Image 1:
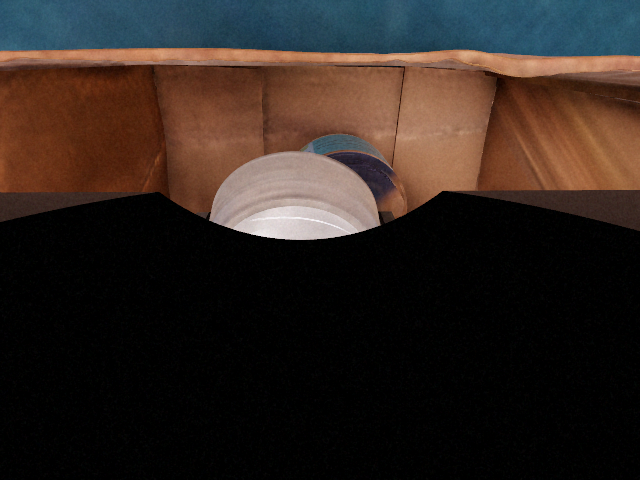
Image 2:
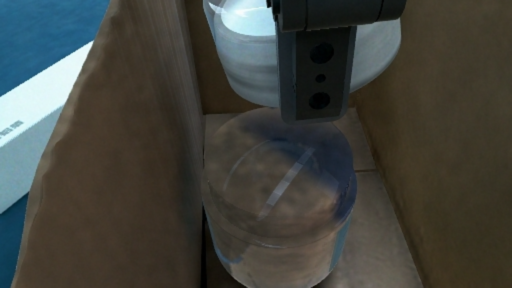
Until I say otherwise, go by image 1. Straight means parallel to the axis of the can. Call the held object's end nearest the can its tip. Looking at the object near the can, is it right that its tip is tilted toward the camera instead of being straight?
Yes
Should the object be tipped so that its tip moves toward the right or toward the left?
Its tip should move toward the left.
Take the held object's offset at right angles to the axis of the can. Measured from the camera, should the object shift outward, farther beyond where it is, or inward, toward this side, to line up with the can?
Outward
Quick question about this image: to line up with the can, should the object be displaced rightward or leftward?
It should be displaced rightward.
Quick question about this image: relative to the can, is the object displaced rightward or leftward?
It's displaced leftward.
